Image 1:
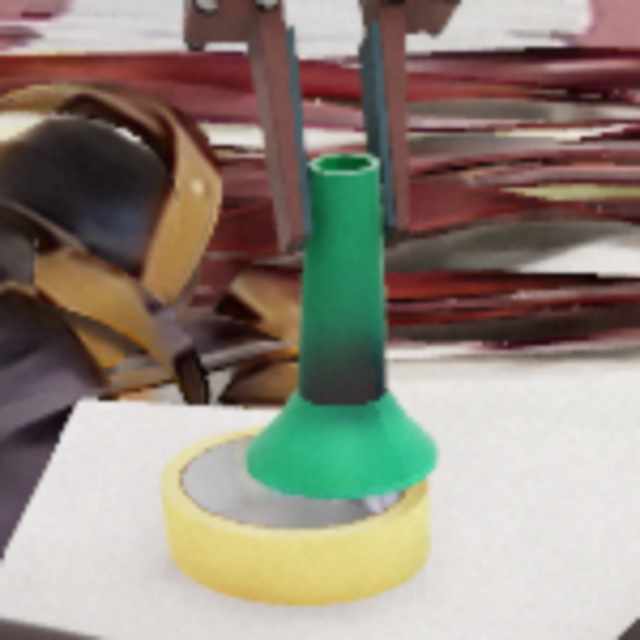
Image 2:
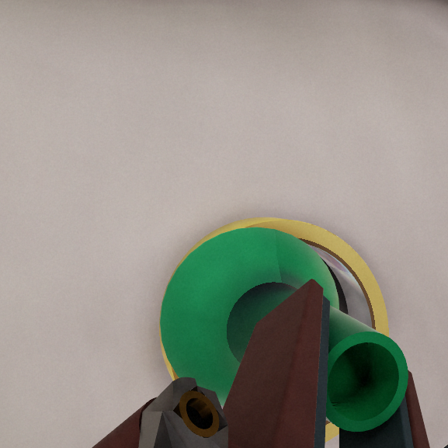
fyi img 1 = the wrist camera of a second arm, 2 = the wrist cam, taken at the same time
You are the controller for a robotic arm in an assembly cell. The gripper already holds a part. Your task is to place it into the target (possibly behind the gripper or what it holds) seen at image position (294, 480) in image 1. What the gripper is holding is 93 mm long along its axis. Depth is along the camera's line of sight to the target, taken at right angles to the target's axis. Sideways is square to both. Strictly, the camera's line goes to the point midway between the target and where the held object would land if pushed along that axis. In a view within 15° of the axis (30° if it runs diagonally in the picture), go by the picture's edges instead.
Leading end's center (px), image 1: (341, 459)
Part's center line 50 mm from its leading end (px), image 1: (341, 307)
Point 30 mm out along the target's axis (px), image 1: (295, 392)
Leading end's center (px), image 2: (253, 317)
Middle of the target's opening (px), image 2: (289, 336)
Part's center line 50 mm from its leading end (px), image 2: (297, 346)
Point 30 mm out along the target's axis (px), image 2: (317, 350)
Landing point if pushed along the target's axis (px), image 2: (251, 315)
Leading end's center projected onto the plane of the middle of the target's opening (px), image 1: (341, 471)
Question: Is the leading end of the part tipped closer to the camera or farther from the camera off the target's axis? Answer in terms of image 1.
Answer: Closer
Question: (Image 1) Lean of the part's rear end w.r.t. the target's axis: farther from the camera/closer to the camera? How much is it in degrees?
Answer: Farther, 2 degrees
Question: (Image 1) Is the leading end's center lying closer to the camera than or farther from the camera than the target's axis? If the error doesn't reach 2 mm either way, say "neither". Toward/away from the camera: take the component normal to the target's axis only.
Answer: Farther
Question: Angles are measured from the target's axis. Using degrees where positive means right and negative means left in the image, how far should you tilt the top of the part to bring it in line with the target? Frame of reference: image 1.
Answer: 2°
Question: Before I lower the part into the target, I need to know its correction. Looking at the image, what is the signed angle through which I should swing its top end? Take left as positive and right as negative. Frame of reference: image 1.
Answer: -2°
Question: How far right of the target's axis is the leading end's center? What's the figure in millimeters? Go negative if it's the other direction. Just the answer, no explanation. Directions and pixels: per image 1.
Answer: +17
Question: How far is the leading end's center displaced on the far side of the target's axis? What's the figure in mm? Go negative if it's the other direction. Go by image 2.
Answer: -18
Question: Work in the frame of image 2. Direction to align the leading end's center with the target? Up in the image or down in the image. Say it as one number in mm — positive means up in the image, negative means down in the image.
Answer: -1
